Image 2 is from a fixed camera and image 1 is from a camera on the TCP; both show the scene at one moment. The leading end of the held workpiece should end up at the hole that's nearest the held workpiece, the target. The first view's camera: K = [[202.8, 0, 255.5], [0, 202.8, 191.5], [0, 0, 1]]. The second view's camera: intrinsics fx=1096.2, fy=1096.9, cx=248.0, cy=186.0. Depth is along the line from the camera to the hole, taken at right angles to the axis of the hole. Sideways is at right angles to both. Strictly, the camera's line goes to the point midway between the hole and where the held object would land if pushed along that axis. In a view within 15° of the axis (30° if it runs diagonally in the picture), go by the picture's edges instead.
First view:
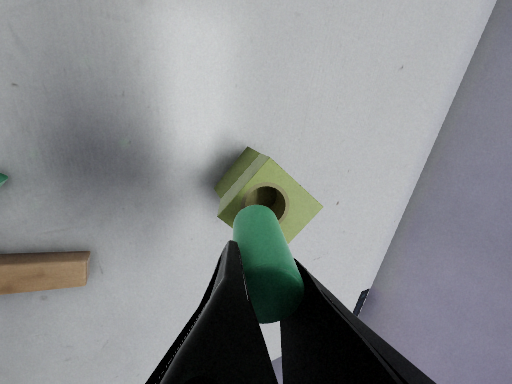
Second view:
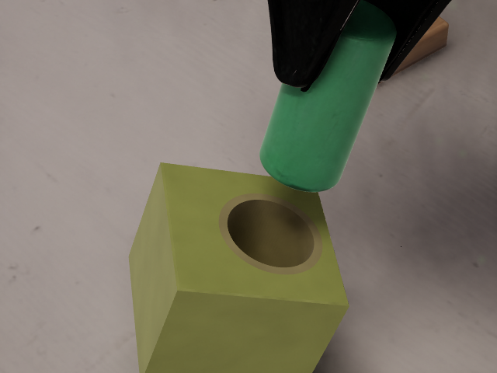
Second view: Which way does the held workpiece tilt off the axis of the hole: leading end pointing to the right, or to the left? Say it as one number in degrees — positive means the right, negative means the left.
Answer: 4

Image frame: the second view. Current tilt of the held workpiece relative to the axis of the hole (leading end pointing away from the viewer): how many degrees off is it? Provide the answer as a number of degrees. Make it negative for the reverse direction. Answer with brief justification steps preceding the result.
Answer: Leading end at (299, 166)
50 mm back along its center line: (342, 47)
If it were straight, that would be at (349, 55)
The difference has a component of 4.6 px away from the viewer
At about 1.61 px/mm, that's 4.6 / 1.61 = 2.9 mm
Its tail end leans asin(2.9 / 50) = 3° that way, so its leading end points toward the viewer
Final answer: -3

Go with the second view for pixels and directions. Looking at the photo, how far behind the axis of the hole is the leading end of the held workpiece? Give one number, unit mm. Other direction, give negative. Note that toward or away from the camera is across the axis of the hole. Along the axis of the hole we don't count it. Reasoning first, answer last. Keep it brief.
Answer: The second view: leading end at (299, 166), hole at (271, 232)
The first view: leading end at (255, 224), hole at (265, 206)
Let g be the gap along the axis, d the offset away from the second view's camera, and s the offset to the right in the second view
s ≈ -0.6 mm
In the second view it looks 25.4 mm out along the axis: 0.75 g + 0.66 d = 25.4
In the first view it looks -11.7 mm across the axis (right is positive): -1.0 d + 0.08 s = -11.7
Solving: g = 23.6 mm, d = 11.7 mm
Final answer: 11.7

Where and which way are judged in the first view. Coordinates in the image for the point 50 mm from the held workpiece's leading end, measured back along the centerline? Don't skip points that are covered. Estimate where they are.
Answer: (264, 276)

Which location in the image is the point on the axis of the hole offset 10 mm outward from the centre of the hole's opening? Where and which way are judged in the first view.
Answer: (267, 210)

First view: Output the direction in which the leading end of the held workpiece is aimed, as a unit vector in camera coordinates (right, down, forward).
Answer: [-0.08, -0.32, 0.94]

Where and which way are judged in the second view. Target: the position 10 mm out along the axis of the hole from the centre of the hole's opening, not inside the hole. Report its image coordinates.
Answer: (279, 213)

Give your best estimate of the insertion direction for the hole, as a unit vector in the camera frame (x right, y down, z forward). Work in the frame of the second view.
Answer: [-0.30, 0.71, 0.64]

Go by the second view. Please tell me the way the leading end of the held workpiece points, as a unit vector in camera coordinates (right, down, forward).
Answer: [-0.25, 0.77, 0.59]

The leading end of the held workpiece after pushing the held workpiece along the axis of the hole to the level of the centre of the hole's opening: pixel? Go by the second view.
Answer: (278, 212)

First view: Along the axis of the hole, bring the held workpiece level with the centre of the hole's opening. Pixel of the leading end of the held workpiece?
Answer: (252, 212)

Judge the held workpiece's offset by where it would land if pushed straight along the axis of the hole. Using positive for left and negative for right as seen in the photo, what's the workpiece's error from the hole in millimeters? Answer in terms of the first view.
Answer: +11.7 mm

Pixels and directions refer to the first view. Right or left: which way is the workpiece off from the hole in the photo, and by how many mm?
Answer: Left, 11.7 mm
